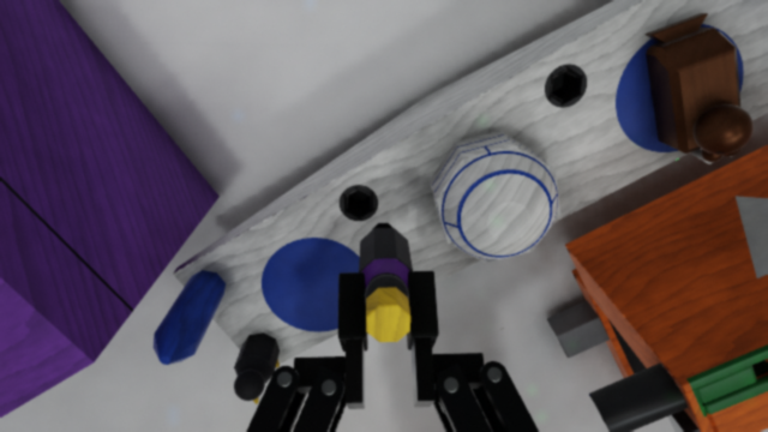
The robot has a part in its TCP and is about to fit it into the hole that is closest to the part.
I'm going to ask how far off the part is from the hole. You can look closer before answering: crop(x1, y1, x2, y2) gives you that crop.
crop(310, 170, 440, 300)
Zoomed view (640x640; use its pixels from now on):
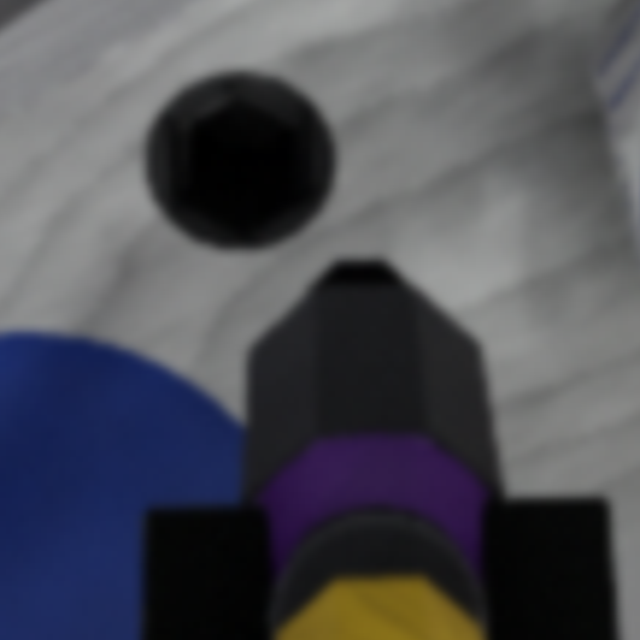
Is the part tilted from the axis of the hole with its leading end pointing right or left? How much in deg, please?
0 degrees
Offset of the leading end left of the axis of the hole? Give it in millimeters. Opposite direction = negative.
-8.1
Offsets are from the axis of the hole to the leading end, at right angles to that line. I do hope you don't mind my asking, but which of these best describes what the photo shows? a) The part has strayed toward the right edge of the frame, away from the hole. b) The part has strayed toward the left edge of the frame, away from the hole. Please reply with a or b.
a
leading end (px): (359, 295)
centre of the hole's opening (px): (240, 162)
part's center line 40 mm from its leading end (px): (378, 625)
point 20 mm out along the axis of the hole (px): (235, 277)
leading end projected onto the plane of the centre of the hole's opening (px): (351, 176)
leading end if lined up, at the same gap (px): (235, 280)
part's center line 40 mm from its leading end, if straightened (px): (382, 636)
